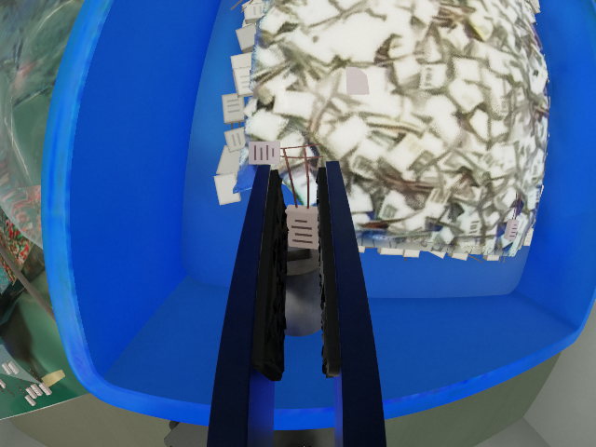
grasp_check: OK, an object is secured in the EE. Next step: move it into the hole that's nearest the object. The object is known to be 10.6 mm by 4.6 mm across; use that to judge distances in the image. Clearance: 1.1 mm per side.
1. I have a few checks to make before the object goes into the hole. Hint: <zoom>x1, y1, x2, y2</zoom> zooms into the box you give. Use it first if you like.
<zoom>210, 90, 410, 290</zoom>
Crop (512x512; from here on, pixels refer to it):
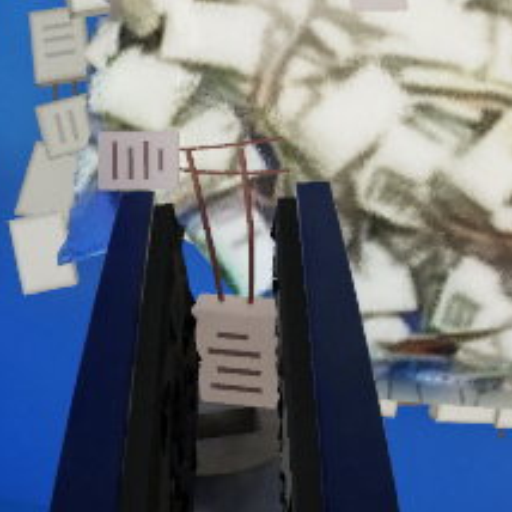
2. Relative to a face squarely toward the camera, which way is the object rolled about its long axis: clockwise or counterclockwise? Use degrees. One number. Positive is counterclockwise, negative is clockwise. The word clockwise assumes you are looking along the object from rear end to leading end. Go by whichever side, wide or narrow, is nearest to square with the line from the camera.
-16.2
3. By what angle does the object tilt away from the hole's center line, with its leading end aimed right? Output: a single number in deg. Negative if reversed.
-0.1
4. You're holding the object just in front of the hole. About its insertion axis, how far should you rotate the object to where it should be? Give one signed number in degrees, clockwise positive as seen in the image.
-23.1°
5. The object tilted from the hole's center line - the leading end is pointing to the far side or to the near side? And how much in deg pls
Far side, 10.0 degrees
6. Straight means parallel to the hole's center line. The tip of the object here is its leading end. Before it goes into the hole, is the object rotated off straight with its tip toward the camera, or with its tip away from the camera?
It's rotated with its tip away from the camera.
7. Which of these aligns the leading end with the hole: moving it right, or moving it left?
Left
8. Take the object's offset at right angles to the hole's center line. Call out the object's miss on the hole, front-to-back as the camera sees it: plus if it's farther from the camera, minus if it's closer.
+1.6 mm
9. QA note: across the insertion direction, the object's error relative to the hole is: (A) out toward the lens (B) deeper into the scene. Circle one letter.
B
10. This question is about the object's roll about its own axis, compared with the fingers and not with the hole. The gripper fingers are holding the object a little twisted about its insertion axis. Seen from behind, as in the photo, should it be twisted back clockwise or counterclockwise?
Counterclockwise
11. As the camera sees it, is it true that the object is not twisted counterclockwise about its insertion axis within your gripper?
Yes
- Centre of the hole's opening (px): [212, 424]
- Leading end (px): [241, 396]
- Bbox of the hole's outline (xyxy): [164, 405, 264, 444]
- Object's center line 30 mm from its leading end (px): [226, 185]
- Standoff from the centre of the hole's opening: 3.1 mm
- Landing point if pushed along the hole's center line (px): [243, 415]
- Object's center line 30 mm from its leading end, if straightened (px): [224, 174]
